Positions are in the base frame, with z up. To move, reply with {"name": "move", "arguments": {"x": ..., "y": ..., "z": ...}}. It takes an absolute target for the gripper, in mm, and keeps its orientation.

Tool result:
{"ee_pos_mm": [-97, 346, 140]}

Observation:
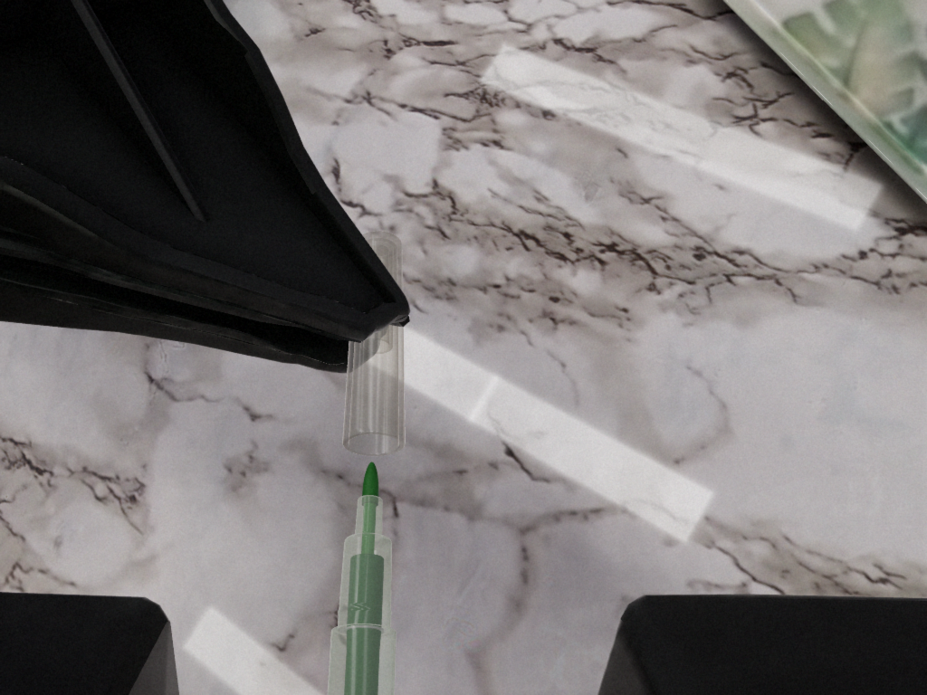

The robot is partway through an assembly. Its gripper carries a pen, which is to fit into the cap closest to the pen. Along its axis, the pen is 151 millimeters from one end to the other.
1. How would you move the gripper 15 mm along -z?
{"name": "move", "arguments": {"x": -97, "y": 346, "z": 125}}
